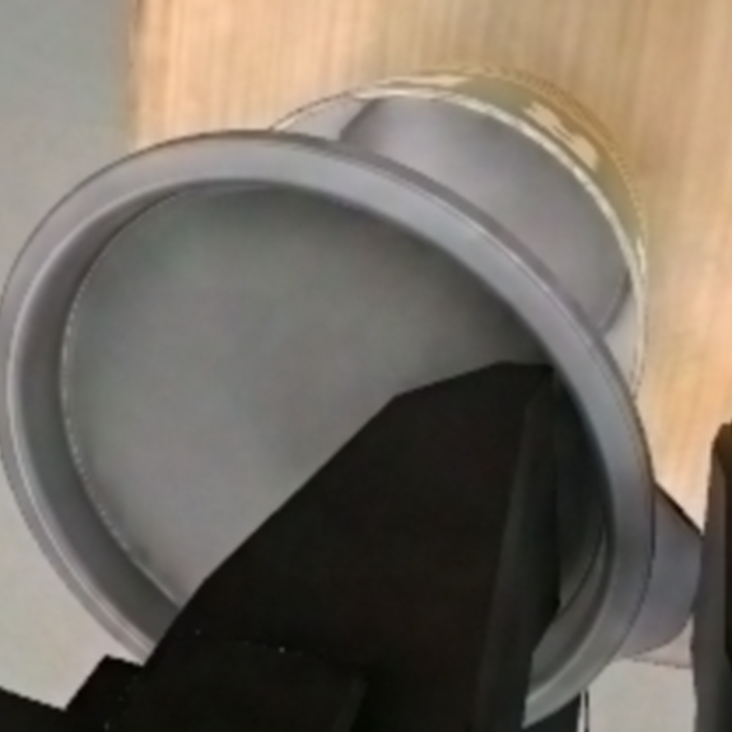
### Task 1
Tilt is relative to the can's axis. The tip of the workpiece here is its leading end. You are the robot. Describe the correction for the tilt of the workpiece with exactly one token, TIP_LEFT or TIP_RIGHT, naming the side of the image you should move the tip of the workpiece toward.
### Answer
TIP_LEFT
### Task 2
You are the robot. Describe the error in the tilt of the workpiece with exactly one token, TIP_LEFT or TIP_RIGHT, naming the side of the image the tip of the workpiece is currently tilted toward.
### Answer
TIP_RIGHT
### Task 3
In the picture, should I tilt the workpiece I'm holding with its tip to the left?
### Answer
Yes
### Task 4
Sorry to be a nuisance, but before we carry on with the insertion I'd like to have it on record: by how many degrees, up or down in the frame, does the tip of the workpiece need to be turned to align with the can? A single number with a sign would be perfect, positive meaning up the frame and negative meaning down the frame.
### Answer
-3°
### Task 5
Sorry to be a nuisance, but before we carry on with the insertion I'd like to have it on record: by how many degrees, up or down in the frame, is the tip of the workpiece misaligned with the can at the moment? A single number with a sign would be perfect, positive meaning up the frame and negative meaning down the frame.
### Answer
+3°
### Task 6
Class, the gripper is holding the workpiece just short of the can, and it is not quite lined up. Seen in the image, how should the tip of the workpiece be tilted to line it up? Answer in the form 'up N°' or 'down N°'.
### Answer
down 3°
